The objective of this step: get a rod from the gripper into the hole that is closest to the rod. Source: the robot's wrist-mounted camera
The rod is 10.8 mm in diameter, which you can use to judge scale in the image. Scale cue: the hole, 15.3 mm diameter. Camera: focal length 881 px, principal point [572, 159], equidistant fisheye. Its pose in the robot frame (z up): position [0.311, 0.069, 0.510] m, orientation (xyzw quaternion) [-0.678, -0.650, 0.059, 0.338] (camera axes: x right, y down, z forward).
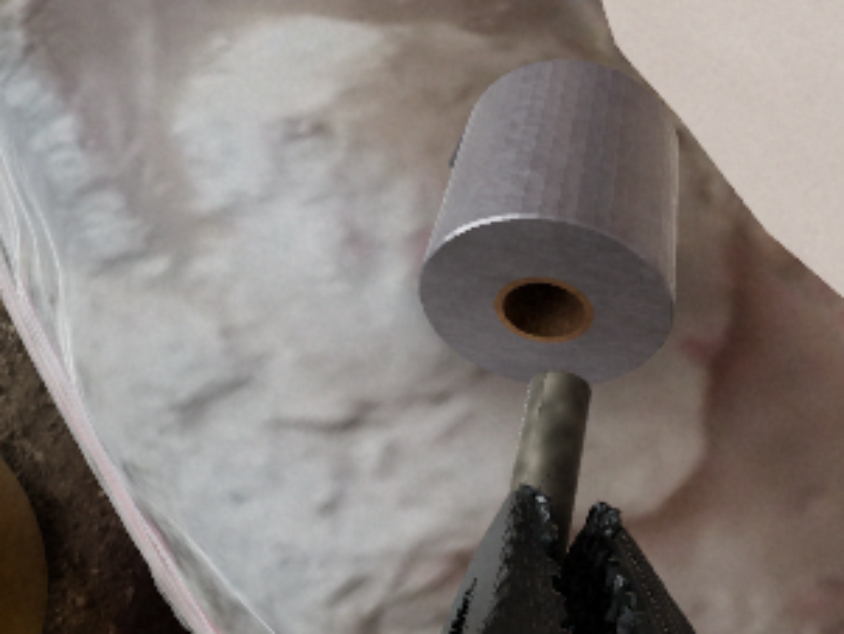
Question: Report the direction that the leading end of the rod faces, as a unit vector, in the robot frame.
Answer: [-0.92, 0.35, -0.14]
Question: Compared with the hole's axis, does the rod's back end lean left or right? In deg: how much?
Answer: left, 1°
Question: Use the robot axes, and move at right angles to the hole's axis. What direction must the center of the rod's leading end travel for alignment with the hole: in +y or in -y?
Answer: -y
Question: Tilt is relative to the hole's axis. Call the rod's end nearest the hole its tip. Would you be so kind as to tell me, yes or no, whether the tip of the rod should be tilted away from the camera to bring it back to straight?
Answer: Yes
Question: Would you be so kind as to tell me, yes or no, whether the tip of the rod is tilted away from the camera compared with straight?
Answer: No
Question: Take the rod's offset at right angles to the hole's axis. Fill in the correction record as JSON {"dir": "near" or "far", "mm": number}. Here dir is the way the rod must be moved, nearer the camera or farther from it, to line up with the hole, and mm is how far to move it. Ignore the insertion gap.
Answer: {"dir": "near", "mm": 2.3}
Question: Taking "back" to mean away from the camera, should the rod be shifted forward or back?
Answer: forward
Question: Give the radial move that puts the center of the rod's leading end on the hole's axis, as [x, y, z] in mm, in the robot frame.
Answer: [-2.1, -5.2, 0.7]
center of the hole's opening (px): [543, 311]
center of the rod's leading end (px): [561, 385]
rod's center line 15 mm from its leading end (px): [548, 460]
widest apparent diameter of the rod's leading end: 62 px
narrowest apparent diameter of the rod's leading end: 32 px
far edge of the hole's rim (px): [540, 337]
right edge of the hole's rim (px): [585, 317]
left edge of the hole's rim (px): [502, 304]
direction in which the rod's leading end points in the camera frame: [0.14, -0.68, 0.72]
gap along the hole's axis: 14.4 mm
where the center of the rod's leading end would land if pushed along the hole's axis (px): [570, 323]
